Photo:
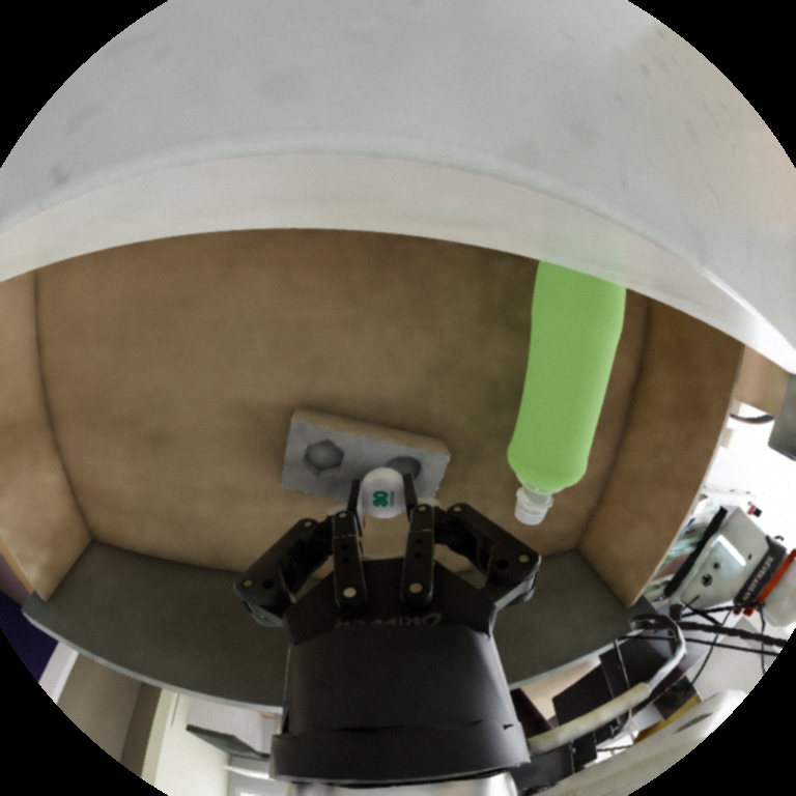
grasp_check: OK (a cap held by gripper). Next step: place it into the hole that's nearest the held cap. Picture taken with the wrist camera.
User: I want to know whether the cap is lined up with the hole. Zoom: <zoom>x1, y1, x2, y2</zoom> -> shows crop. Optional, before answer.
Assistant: <zoom>290, 410, 430, 550</zoom>
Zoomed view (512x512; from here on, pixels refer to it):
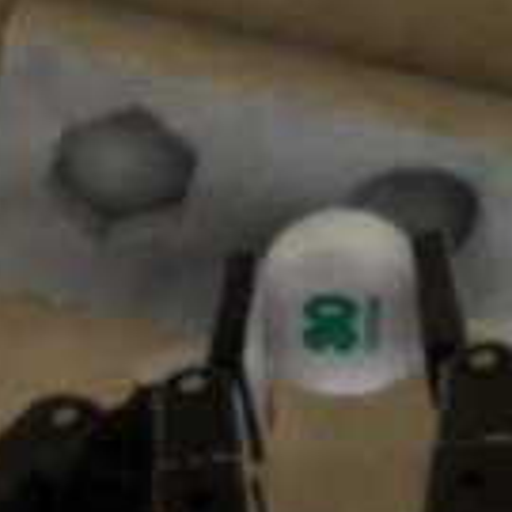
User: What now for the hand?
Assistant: Swing the cap's tail end 4° to the right and 8° further from the camera, pivoting on its leading end. Move the cap 14.0 mm to the right and 0.9 mm nearer to the camera. Then push it straight in.
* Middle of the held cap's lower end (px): (342, 283)
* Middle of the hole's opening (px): (407, 236)
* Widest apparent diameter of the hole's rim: 164 px
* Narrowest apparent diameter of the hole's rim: 136 px
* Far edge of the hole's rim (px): (422, 301)
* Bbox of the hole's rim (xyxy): [325, 165, 488, 303]
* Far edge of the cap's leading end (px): (359, 351)
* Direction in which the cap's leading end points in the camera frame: [-0.06, -0.18, 0.98]
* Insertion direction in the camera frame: [-0.15, -0.30, 0.94]
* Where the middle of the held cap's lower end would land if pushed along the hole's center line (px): (337, 258)
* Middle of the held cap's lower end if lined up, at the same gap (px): (415, 261)
